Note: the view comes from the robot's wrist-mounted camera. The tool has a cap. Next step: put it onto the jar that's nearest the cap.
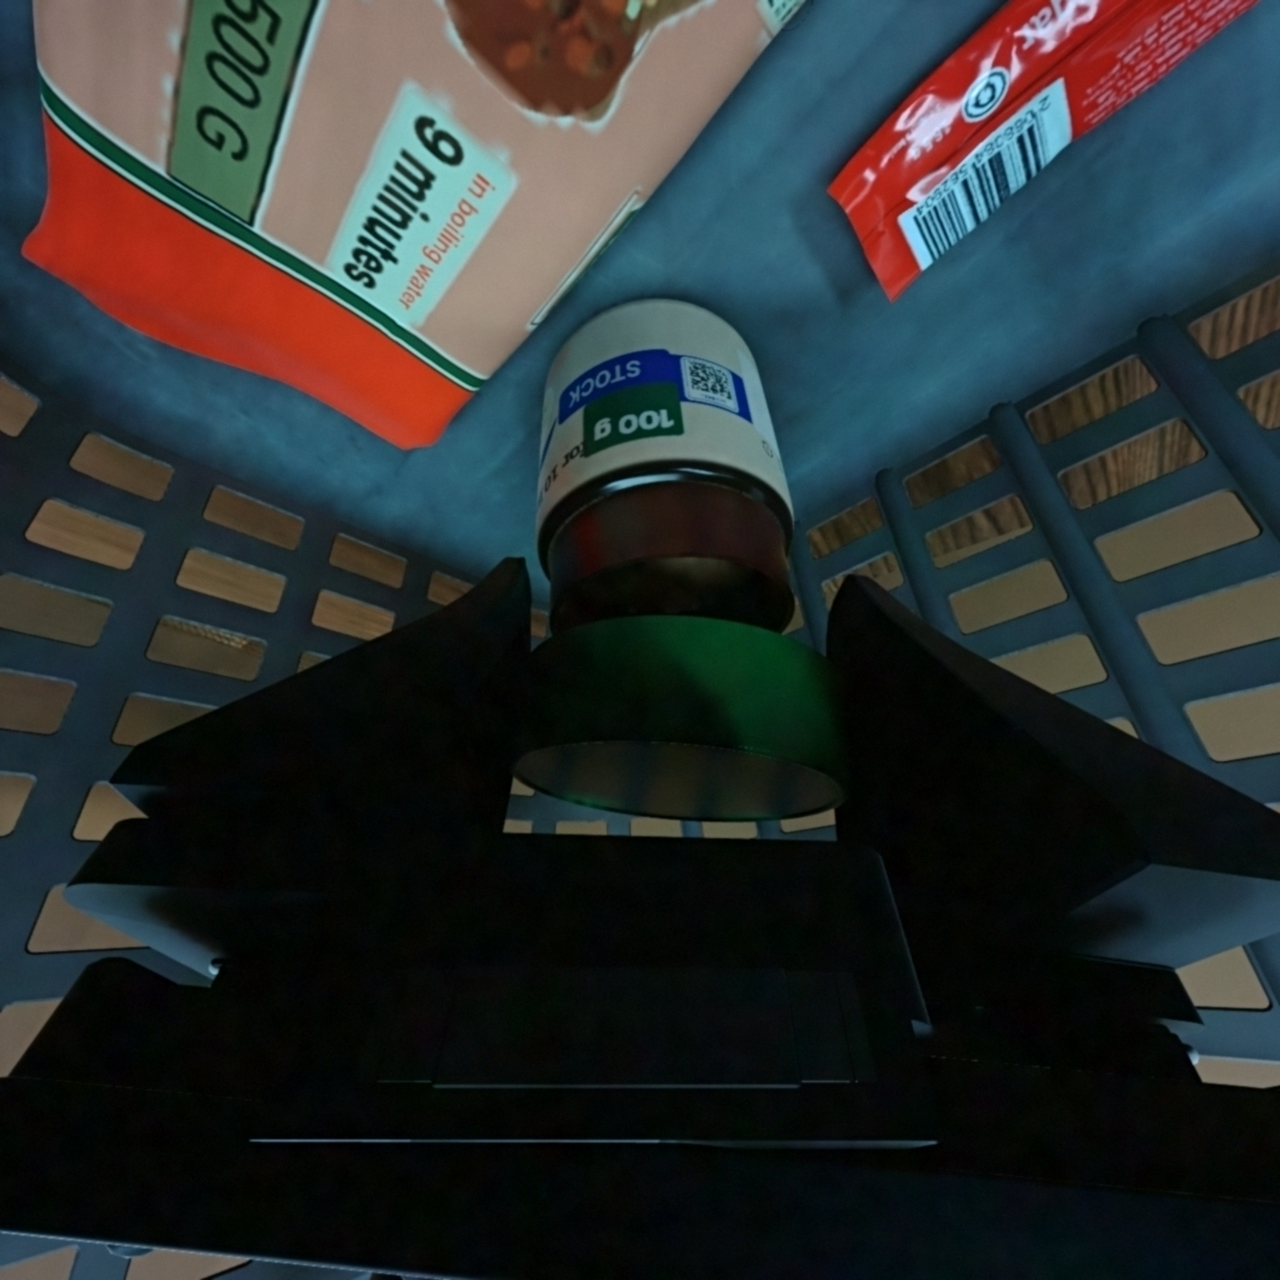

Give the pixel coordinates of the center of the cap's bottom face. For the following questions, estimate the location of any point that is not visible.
(679, 693)

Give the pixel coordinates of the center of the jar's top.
(671, 625)

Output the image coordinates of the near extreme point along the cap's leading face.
(673, 613)

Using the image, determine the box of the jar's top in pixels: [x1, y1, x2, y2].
[549, 552, 795, 674]

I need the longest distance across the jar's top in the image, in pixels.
247 px

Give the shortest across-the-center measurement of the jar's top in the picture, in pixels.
120 px

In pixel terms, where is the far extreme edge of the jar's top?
(676, 674)

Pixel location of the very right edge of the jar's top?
(794, 614)

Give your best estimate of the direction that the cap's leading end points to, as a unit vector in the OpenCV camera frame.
[0.09, -0.88, 0.46]

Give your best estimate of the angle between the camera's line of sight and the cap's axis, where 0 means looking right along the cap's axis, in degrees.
67.5°

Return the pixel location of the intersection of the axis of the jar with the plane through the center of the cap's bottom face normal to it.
(678, 706)

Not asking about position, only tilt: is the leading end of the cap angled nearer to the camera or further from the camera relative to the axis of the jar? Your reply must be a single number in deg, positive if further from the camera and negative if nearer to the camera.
1.0

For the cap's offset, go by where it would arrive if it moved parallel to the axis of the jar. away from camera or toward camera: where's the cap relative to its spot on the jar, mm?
toward camera, 8 mm

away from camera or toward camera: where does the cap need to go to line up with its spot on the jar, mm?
away from camera, 8 mm

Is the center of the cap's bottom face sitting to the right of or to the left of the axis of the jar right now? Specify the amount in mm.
0 mm

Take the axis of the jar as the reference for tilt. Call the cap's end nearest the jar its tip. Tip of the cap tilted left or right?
Right

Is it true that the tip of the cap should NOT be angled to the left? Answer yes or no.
no

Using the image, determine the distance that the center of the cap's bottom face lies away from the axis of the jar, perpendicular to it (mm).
8 mm
